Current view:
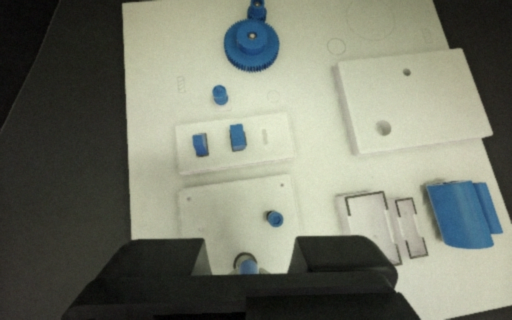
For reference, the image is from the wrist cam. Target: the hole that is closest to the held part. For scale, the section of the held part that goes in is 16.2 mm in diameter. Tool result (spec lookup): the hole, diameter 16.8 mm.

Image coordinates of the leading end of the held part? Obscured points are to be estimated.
[248, 269]

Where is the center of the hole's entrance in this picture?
[245, 265]

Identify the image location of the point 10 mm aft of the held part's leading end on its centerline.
[248, 273]

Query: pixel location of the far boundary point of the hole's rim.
[245, 275]

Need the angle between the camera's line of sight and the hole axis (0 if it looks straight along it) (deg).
17.6

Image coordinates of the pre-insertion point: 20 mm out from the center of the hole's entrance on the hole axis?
[245, 273]

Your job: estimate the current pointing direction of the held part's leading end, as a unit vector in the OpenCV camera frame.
[-0.04, 0.18, 0.98]

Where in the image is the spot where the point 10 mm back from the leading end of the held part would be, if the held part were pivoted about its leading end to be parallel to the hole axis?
[248, 273]

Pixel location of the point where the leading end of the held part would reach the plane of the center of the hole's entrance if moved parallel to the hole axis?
[248, 264]

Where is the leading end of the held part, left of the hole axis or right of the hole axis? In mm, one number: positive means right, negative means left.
3

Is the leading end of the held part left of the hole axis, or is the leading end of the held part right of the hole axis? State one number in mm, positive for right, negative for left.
3
